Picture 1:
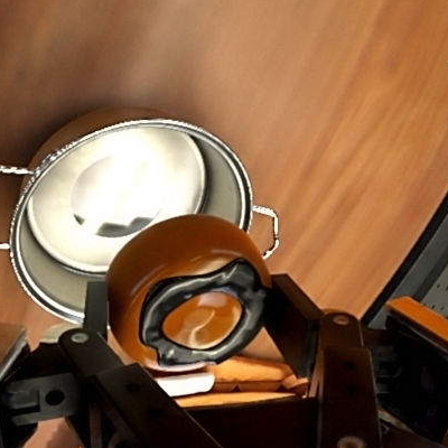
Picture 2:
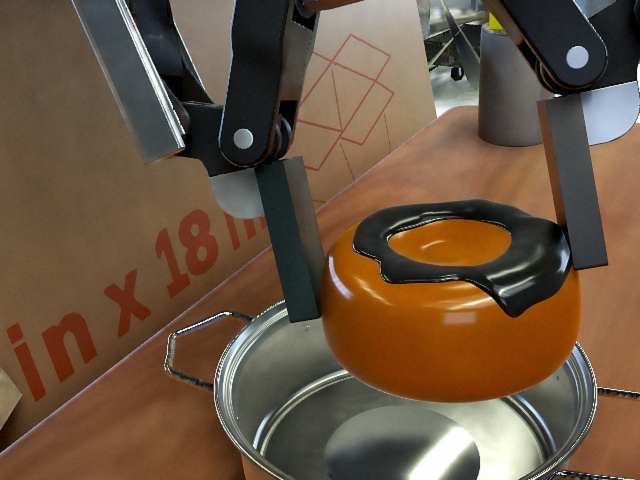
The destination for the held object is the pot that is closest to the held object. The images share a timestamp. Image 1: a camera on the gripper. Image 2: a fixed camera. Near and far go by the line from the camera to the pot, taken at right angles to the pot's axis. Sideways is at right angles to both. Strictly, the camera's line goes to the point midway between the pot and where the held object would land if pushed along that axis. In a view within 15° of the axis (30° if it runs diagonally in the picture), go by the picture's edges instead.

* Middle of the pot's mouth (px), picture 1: (137, 239)
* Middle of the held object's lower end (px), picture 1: (178, 277)
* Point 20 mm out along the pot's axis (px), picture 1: (152, 271)
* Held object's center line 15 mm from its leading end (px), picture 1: (191, 302)
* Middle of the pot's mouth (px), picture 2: (399, 365)
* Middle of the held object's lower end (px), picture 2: (448, 336)
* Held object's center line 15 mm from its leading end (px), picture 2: (446, 281)
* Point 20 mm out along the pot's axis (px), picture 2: (399, 301)
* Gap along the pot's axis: 15.7 mm
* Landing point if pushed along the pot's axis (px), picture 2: (447, 387)
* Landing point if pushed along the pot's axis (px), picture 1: (166, 252)
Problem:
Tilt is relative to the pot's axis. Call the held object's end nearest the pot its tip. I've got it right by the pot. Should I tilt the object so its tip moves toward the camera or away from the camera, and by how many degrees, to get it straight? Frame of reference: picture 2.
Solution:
Tip away from the camera, 3°
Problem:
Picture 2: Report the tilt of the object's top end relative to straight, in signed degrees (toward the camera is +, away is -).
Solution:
-3°
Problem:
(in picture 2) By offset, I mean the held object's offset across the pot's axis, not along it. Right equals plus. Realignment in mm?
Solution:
-12.2 mm
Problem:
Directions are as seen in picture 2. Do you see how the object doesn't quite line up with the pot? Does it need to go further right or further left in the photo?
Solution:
It needs to go further left.
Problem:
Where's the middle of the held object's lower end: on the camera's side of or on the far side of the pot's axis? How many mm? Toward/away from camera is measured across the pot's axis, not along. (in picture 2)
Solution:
8.6 mm to the camera's side
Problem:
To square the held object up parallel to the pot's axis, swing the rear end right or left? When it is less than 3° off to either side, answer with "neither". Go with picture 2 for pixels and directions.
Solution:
neither
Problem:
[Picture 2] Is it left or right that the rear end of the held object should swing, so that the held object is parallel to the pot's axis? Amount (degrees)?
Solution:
2° right
